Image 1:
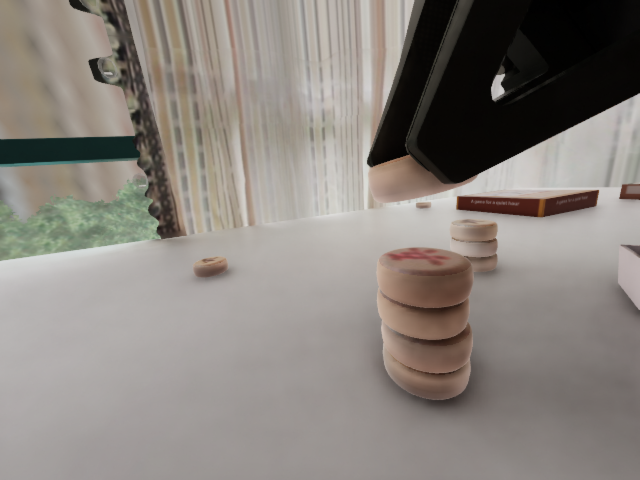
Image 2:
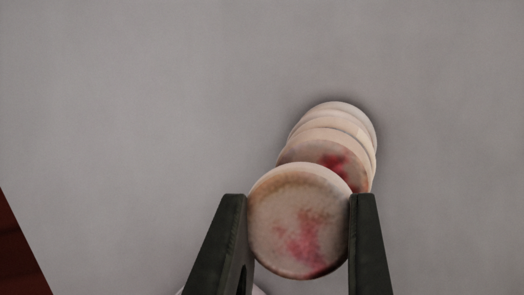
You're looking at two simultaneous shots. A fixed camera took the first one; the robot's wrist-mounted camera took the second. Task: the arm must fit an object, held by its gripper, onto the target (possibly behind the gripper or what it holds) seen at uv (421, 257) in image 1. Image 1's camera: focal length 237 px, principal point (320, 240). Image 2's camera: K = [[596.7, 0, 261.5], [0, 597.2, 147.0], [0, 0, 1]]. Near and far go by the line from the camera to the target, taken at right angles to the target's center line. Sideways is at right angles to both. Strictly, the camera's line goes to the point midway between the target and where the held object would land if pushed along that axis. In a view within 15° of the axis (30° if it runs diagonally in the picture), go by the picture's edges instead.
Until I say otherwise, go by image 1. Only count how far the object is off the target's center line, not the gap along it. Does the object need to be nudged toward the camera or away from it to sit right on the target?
Away from it
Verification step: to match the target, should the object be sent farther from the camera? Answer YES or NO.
YES
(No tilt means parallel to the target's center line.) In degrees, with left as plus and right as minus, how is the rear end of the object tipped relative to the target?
+10.5°
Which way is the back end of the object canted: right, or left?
It's canted left.
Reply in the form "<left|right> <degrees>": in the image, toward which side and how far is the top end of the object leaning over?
left 10.5
